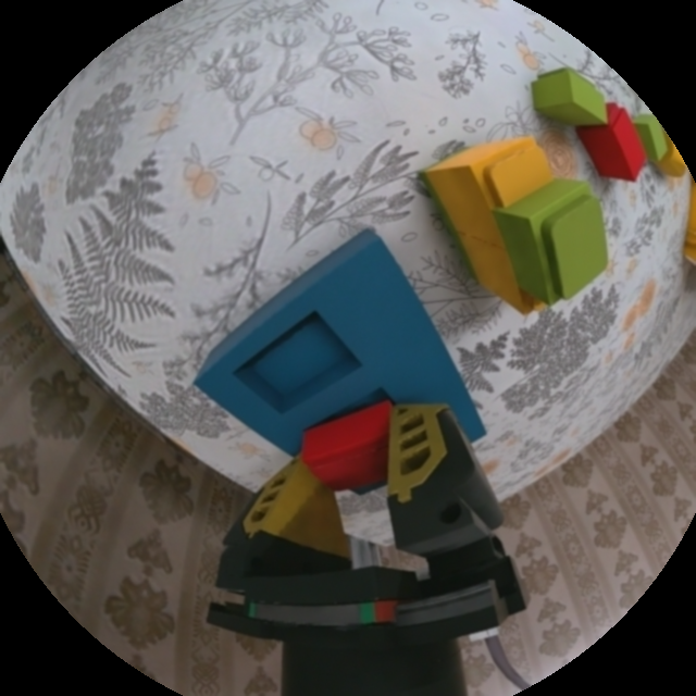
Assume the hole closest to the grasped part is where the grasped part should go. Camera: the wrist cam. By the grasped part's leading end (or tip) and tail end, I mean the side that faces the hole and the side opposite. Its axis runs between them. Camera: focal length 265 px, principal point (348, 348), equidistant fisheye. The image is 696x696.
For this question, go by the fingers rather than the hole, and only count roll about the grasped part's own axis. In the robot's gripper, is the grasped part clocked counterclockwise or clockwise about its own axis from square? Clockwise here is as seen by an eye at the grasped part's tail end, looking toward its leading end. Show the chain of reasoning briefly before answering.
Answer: Across its leading end, its midline runs from (320, 447) to (400, 419)
Square in the fingers, that would run from (323, 450) to (397, 415)
So it's rolled about 8° clockwise
Answer: clockwise
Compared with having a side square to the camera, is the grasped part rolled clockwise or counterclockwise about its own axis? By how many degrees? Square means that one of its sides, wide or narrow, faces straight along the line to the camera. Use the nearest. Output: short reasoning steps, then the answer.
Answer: Across its leading end, its midline runs from (320, 447) to (400, 419)
Square to the camera, that would run from (313, 436) to (402, 430)
So it's rolled about 23° counterclockwise
Answer: 23 degrees counterclockwise
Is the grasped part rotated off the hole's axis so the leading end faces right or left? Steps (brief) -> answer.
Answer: Leading end at (358, 434)
20 mm back along its center line: (360, 465)
If it were straight, that would be at (363, 465)
The difference has a component of 2.9 px left
At about 2.08 px/mm, that's 2.9 / 2.08 = 1.4 mm
Its tail end leans asin(1.4 / 20) = 4° that way, so its leading end points right
Answer: right
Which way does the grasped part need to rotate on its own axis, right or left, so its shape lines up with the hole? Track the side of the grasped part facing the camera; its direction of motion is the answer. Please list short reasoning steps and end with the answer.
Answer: Across its leading end, its midline runs from (320, 447) to (400, 419)
Matched to the hole, that would run from (323, 450) to (397, 415)
So it's rolled about 8° right
Answer: left
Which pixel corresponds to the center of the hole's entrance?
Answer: (357, 426)
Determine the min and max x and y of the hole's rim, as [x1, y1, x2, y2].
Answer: [302, 386, 411, 457]
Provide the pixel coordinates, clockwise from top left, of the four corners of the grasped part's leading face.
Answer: (304, 431), (388, 399), (409, 435), (333, 461)
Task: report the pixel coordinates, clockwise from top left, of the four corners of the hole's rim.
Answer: (302, 430), (381, 386), (411, 421), (339, 457)
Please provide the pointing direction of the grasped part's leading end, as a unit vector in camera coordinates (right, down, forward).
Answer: [-0.02, -0.52, 0.85]
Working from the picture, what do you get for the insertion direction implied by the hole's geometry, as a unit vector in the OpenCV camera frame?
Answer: [-0.09, -0.53, 0.84]
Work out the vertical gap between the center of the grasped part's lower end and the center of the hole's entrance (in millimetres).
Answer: 5.4
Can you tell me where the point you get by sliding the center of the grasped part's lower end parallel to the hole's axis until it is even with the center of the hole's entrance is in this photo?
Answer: (357, 427)
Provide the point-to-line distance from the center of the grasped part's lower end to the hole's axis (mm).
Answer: 0.5
